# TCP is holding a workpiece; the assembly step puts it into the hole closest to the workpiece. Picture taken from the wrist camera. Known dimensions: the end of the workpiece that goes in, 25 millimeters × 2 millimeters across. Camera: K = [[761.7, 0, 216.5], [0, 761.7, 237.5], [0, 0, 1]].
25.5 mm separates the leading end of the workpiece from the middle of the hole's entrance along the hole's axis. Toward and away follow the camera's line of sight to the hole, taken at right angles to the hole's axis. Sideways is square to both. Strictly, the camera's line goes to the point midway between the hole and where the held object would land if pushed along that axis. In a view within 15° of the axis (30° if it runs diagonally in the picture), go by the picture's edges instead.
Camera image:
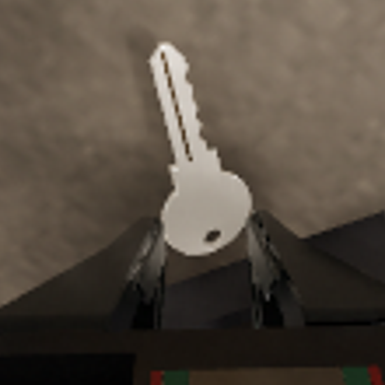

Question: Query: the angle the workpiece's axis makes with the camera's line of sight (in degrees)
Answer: 48 degrees
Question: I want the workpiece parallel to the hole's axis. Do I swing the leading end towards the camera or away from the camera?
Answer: Towards
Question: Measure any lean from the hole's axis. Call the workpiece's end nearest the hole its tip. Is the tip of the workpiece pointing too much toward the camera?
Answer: No
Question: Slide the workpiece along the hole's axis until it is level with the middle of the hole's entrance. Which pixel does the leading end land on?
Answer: (253, 309)
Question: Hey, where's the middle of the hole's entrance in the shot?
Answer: (233, 319)
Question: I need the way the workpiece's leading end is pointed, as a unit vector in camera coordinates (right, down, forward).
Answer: [0.19, 0.73, 0.66]
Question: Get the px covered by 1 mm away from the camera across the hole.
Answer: 2.3
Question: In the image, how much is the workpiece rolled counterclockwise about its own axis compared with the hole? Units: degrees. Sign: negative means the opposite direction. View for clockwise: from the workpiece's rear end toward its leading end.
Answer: 24
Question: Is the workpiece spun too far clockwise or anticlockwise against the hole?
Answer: anticlockwise
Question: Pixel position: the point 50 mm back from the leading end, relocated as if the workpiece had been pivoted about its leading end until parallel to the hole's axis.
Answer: (124, 98)
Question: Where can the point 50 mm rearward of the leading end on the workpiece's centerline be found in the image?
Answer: (174, 89)
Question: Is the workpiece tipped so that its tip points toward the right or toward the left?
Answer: Its tip points toward the left.
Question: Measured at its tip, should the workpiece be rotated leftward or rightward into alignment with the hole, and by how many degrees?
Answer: Rightward, 12°
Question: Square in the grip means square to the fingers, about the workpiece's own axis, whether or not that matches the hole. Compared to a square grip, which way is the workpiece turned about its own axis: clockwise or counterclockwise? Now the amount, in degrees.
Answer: Counterclockwise, 24 degrees
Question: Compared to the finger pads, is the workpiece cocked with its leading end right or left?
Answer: Right
